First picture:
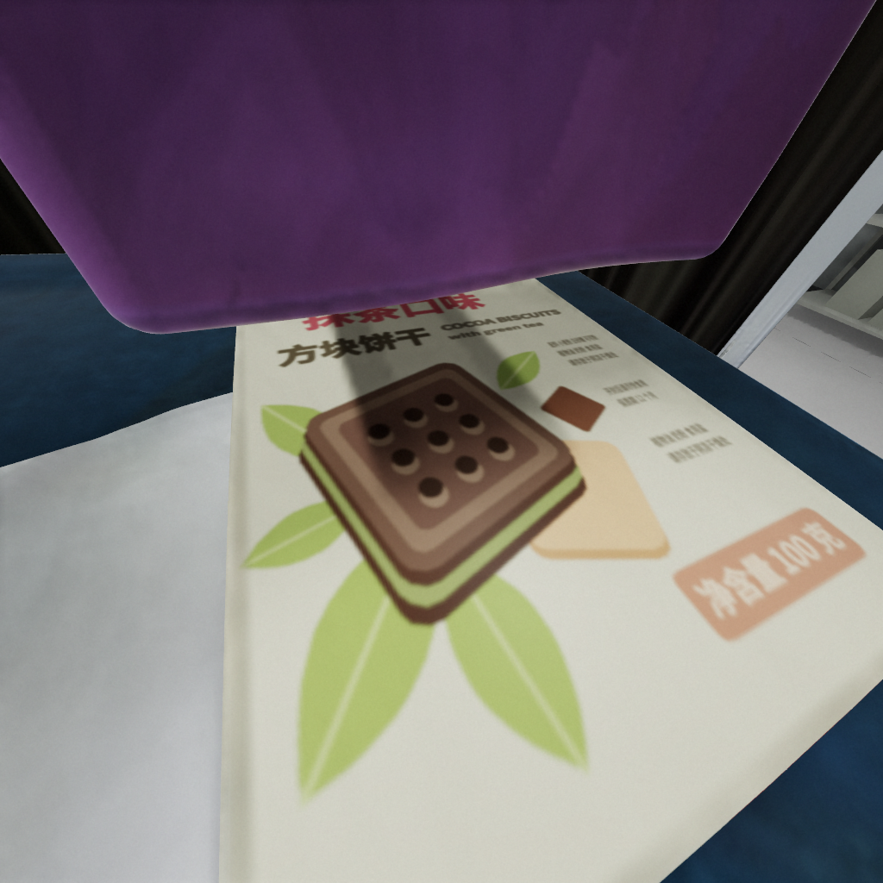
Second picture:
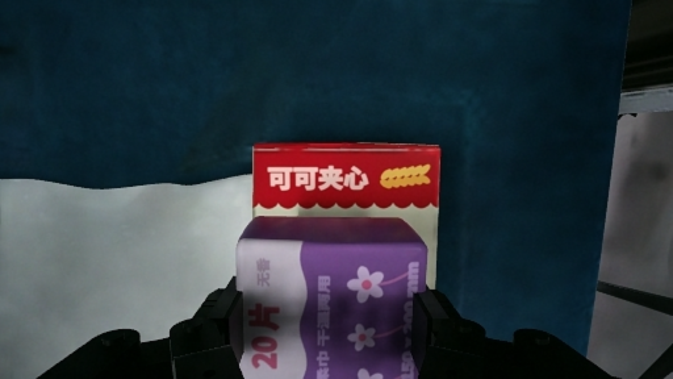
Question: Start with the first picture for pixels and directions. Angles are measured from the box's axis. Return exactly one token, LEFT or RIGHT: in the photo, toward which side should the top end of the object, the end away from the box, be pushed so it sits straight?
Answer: RIGHT
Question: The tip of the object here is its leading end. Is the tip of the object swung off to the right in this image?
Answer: Yes.
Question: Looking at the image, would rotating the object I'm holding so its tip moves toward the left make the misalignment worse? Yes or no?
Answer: No
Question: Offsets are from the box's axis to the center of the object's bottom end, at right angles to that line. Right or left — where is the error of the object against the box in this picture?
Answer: Left
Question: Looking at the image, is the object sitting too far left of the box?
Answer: Yes
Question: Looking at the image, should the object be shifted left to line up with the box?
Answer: No
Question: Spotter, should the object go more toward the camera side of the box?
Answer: Yes
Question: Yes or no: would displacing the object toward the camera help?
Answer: Yes
